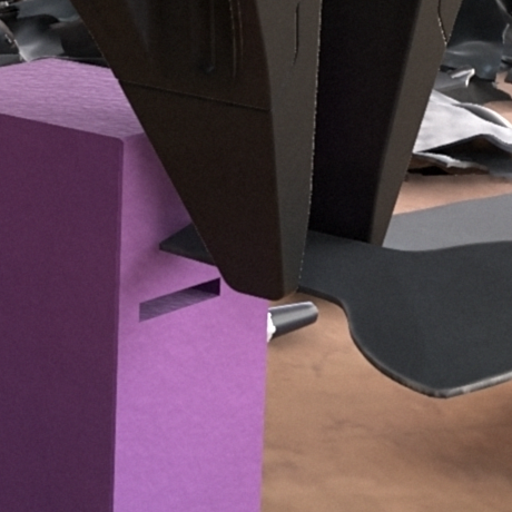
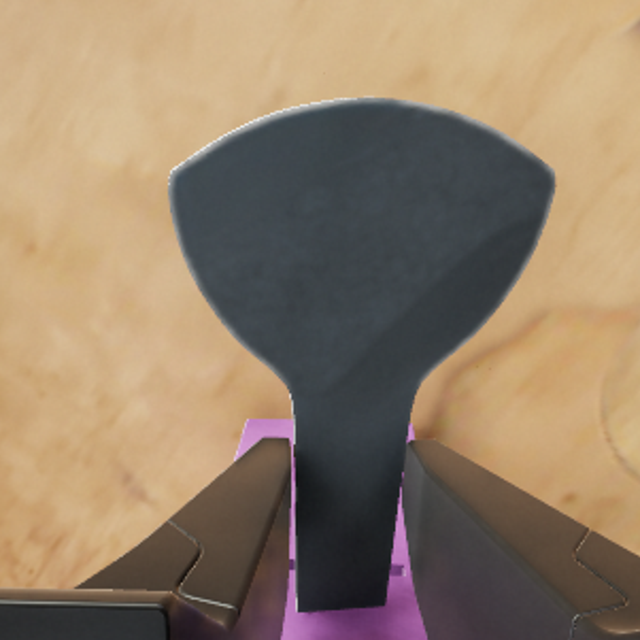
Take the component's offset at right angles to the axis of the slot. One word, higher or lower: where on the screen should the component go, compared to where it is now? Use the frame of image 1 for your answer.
lower
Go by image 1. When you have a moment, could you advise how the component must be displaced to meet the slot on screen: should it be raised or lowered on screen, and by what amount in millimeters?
Lowered, 11 mm
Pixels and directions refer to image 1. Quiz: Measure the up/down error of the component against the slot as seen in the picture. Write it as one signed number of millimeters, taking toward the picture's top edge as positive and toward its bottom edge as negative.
+11 mm
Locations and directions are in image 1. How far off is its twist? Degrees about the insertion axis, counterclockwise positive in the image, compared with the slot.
+13.0
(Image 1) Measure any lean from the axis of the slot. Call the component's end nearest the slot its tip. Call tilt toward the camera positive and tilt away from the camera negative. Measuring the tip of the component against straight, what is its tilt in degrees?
-1.6°
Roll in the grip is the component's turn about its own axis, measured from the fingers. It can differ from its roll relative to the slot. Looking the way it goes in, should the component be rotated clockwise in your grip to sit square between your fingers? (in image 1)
Yes
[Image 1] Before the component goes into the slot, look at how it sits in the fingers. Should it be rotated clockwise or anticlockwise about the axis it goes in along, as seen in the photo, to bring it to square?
It should be rotated clockwise.
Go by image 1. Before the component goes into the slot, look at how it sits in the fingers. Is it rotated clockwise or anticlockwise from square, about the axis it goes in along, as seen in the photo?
It's rotated anticlockwise from square.
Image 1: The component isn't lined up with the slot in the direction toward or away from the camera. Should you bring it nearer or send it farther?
Farther
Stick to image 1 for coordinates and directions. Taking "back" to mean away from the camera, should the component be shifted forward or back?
back
